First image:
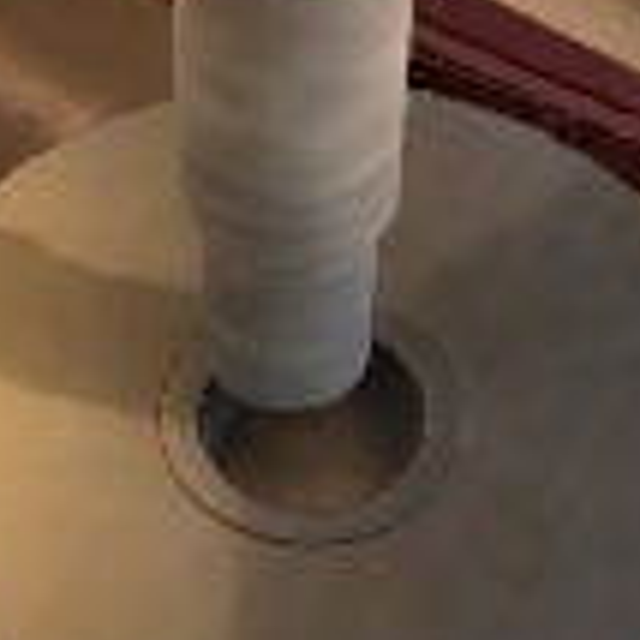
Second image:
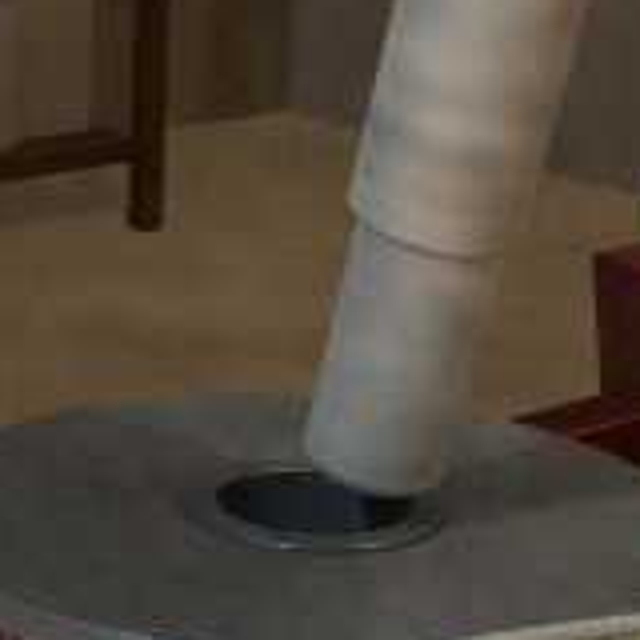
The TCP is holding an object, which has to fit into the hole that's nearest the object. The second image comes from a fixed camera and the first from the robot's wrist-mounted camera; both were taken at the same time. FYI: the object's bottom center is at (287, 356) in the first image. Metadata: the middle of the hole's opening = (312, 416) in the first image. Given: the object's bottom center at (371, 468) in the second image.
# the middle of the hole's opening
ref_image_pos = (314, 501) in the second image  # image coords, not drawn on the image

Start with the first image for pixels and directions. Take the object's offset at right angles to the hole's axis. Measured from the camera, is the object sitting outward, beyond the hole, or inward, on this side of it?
Outward

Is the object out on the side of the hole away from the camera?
Yes

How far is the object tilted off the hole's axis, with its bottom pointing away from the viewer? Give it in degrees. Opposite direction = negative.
-12

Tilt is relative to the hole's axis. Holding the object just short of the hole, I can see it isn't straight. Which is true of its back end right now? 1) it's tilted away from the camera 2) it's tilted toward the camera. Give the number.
1

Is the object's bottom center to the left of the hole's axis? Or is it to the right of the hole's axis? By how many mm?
2 mm left

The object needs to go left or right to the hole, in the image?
Right

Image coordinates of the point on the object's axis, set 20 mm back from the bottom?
(289, 182)

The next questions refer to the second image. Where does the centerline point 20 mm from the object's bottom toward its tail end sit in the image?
(439, 203)

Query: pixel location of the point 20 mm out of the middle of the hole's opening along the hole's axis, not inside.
(330, 220)

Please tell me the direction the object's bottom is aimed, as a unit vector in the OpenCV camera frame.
[-0.24, 0.87, 0.44]

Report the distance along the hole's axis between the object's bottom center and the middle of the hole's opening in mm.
3 mm

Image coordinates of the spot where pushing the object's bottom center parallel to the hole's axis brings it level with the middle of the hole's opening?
(368, 508)

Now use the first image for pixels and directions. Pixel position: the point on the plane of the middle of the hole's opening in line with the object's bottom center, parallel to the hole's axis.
(286, 370)

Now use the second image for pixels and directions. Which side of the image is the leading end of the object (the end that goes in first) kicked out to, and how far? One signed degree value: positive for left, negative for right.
10°

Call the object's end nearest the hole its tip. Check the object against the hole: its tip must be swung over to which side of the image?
Right
